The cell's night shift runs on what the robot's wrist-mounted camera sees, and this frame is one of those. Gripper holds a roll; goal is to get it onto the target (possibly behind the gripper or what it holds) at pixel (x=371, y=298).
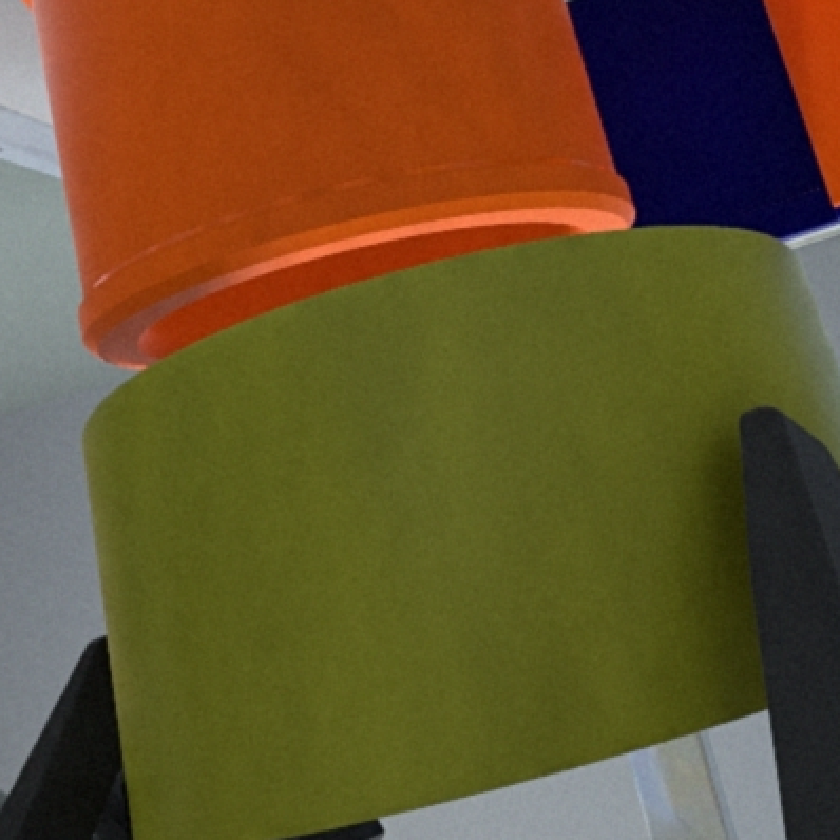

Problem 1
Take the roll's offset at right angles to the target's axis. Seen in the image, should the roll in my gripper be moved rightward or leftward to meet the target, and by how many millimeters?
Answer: Leftward, 8.3 mm
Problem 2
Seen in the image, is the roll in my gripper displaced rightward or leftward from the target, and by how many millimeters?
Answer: Rightward, 8.3 mm
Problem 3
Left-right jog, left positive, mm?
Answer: 8.3 mm
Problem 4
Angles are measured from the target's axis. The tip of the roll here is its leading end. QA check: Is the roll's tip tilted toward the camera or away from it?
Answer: The tip is tilted 6° away from the camera.
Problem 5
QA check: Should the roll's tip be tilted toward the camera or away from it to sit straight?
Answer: The tip should be tilted 6° toward the camera.
